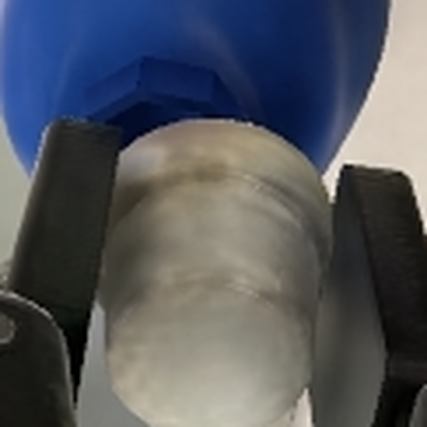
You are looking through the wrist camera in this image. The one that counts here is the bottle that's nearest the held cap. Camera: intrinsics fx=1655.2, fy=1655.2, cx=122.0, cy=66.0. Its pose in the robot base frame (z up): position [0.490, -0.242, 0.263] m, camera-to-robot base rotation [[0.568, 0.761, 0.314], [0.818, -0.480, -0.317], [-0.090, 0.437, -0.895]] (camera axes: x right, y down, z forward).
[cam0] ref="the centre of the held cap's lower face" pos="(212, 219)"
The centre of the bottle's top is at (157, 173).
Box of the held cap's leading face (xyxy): [92, 115, 332, 316]
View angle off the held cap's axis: 33 deg
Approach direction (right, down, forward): [0.09, -0.44, 0.89]
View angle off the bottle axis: 30 deg
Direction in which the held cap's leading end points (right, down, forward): [0.07, -0.47, 0.88]

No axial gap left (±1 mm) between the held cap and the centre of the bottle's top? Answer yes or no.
No
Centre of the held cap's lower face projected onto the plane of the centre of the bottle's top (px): (213, 202)

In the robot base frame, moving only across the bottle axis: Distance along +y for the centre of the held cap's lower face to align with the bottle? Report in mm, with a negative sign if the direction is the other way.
-3

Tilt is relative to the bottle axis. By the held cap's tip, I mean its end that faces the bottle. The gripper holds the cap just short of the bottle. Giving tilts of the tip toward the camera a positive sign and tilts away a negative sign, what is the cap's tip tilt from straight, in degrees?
+2°

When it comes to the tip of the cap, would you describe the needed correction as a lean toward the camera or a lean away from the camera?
Away

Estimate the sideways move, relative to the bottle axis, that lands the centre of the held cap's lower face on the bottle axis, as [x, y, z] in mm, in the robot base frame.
[-6.0, -3.1, 0.0]

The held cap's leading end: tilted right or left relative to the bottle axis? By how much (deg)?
Left, 1 deg

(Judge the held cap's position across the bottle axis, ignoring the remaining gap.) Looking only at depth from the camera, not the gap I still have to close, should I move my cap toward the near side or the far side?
Toward the near side.

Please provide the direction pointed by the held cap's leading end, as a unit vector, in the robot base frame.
[-0.04, 0.00, -1.00]

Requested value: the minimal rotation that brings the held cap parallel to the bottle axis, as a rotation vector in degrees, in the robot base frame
[0, -2, 0]
